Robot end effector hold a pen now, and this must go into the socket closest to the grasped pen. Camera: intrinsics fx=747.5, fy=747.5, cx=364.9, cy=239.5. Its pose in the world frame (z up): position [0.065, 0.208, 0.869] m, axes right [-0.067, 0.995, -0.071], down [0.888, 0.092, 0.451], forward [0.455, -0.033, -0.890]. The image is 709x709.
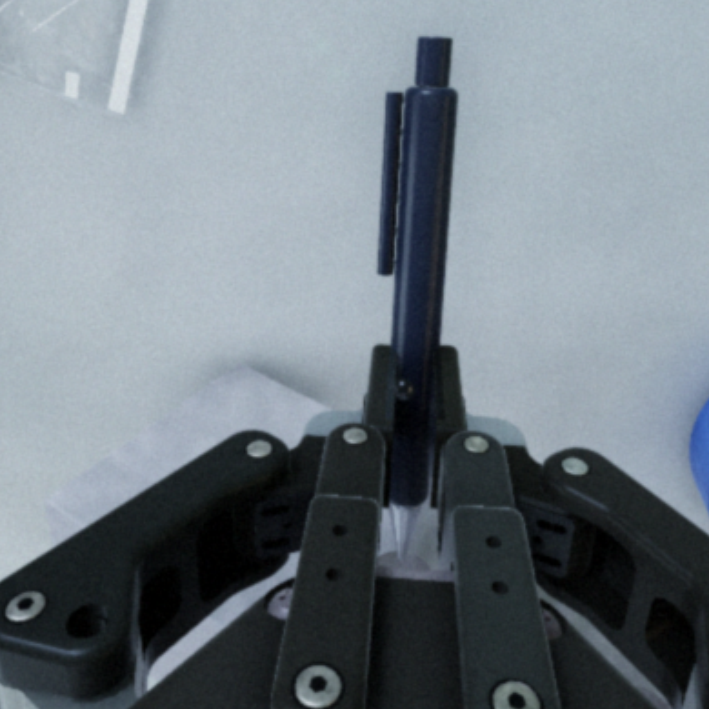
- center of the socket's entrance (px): (401, 578)
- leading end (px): (401, 558)
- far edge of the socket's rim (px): (404, 551)
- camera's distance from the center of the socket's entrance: 22.4 cm
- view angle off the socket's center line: 39 deg
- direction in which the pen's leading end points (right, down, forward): [-0.04, 0.97, 0.25]
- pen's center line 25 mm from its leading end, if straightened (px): (410, 491)
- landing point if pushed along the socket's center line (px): (400, 569)
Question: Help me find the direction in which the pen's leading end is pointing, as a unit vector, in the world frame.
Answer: [0.98, 0.04, 0.22]
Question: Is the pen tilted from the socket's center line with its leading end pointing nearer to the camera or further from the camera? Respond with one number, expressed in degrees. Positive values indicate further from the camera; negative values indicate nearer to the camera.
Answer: -12
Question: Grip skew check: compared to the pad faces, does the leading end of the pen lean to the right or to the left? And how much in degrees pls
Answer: 0 deg
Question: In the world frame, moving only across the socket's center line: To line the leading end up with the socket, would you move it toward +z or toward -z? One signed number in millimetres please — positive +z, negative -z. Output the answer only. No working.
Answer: 2.8
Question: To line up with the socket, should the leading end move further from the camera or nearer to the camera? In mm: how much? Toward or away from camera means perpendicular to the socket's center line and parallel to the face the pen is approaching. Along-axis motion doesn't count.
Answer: nearer, 2.8 mm
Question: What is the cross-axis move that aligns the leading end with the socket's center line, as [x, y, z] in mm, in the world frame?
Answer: [0.0, 0.4, 2.8]
